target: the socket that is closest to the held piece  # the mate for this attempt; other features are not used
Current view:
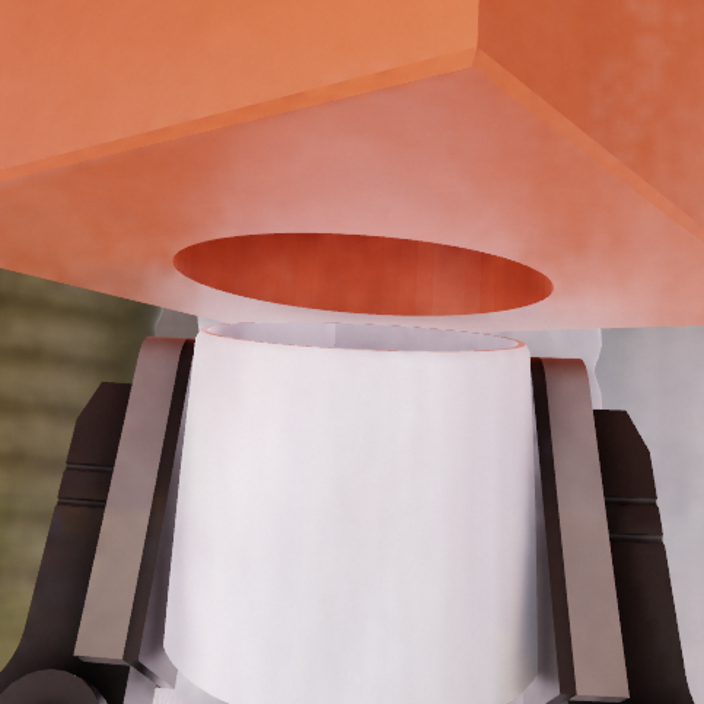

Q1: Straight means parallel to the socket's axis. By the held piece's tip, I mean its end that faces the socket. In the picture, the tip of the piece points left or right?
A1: left
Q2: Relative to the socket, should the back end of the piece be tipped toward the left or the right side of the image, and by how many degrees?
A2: Toward the left side, 2 degrees
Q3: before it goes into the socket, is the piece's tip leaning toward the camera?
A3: yes
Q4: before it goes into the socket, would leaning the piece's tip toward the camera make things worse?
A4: yes
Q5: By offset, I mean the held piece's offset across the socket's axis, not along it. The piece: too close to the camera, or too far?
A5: Too far
